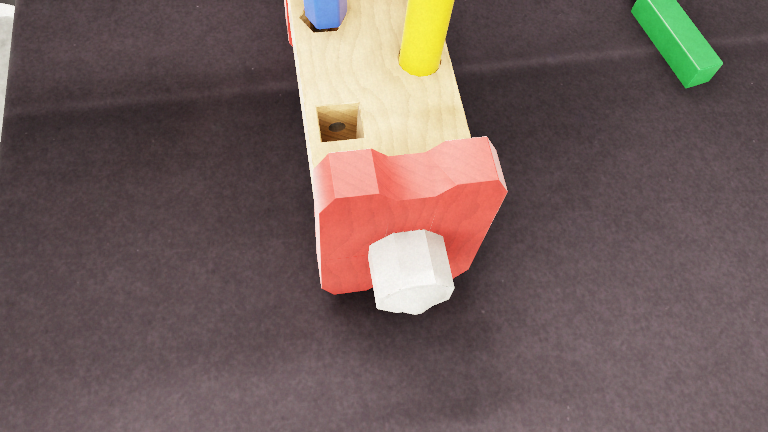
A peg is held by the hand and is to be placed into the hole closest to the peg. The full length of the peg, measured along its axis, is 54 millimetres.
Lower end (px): (326, 12)
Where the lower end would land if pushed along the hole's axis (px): (326, 16)
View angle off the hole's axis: 43 degrees
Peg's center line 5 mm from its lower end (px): (325, 5)
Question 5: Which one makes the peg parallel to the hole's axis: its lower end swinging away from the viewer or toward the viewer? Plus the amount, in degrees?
11 degrees toward
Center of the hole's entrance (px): (322, 16)
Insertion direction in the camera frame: [-0.07, 0.44, 0.89]
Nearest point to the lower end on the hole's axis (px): (322, 12)
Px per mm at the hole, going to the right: 2.6
